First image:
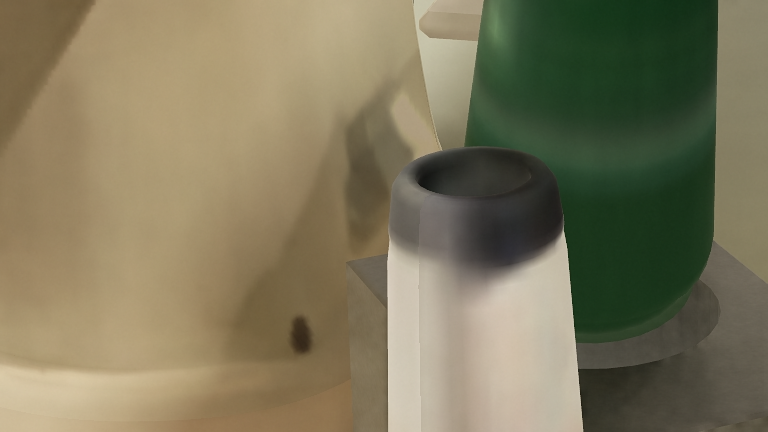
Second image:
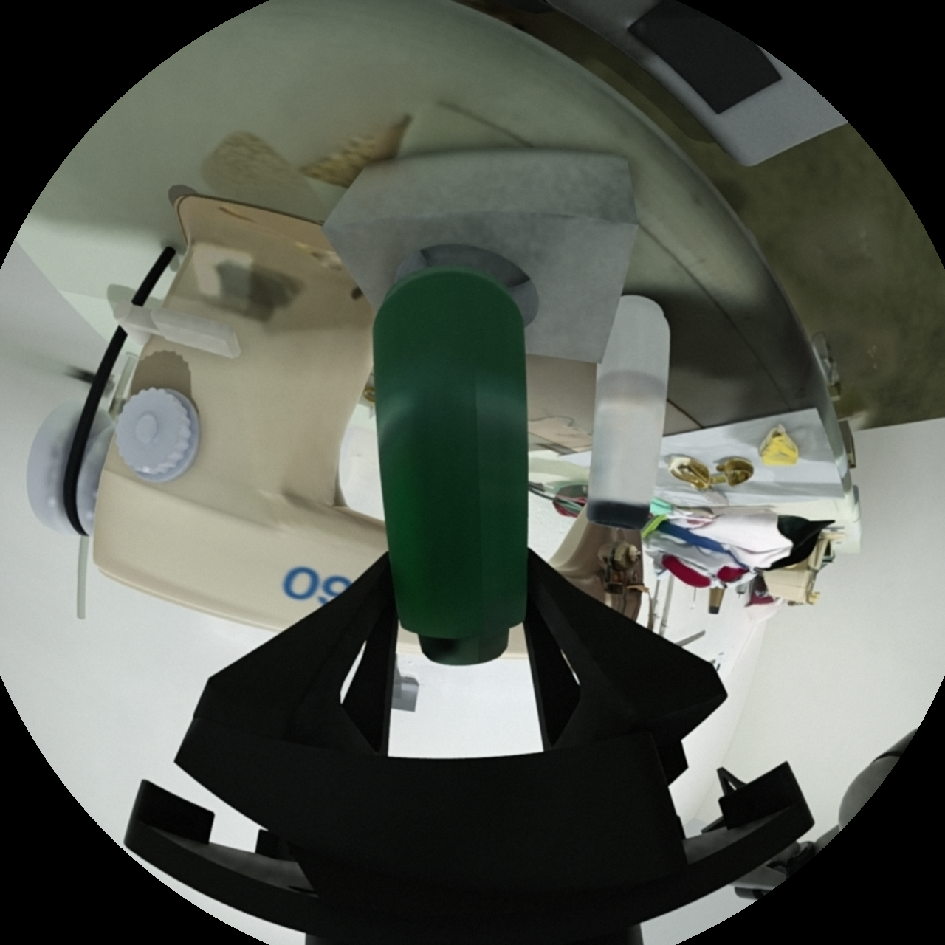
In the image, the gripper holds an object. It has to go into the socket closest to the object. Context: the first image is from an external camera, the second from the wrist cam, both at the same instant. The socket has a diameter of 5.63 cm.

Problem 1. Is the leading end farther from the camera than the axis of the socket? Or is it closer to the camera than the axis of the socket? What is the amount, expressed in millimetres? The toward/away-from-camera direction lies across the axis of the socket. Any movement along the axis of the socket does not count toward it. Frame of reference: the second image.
1.2 mm farther
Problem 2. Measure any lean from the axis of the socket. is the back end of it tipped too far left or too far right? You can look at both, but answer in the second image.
right
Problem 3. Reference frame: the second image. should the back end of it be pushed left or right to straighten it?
left
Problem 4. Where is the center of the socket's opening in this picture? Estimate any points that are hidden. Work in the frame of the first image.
[587, 307]
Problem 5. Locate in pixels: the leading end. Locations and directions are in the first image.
[580, 268]
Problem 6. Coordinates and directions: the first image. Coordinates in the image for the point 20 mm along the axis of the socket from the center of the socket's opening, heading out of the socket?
[587, 222]
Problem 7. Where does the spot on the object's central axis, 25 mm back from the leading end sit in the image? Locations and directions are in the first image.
[587, 175]
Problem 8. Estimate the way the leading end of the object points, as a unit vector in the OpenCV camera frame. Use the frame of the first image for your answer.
[-0.01, 0.78, 0.62]
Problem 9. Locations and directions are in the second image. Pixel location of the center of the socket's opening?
[465, 297]
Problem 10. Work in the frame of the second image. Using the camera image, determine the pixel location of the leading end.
[447, 308]
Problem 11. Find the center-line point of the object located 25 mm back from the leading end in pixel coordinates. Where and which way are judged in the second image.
[449, 365]
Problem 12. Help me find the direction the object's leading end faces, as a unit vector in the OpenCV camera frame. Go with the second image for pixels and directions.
[-0.06, -0.98, 0.18]
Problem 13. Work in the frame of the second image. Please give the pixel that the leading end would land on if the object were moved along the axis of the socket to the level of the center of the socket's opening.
[451, 295]
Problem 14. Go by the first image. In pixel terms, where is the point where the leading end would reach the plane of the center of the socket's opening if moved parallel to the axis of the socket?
[580, 296]
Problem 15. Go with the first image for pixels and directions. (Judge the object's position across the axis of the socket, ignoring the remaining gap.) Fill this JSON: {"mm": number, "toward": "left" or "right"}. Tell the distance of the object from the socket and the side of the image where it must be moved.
{"mm": 1.5, "toward": "right"}
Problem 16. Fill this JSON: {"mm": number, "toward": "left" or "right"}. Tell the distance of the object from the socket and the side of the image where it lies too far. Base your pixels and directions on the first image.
{"mm": 1.5, "toward": "left"}
